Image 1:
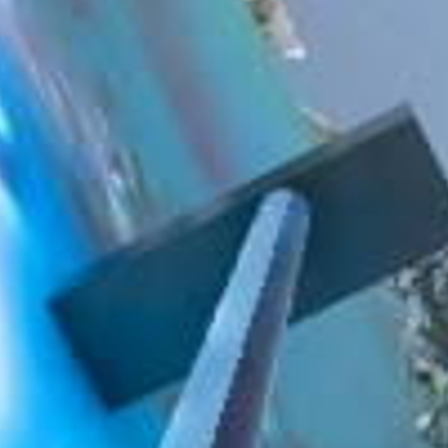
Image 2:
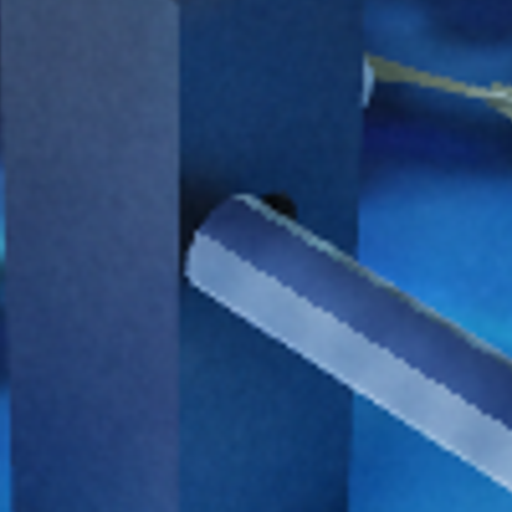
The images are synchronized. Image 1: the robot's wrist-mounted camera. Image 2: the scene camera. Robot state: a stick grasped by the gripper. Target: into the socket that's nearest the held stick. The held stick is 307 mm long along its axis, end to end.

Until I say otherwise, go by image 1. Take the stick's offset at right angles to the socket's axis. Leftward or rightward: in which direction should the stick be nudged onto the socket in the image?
Leftward

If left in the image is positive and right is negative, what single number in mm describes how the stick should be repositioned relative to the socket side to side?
+2 mm

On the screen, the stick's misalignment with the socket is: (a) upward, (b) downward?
(a) upward

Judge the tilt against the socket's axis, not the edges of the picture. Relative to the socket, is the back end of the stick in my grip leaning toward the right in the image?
No
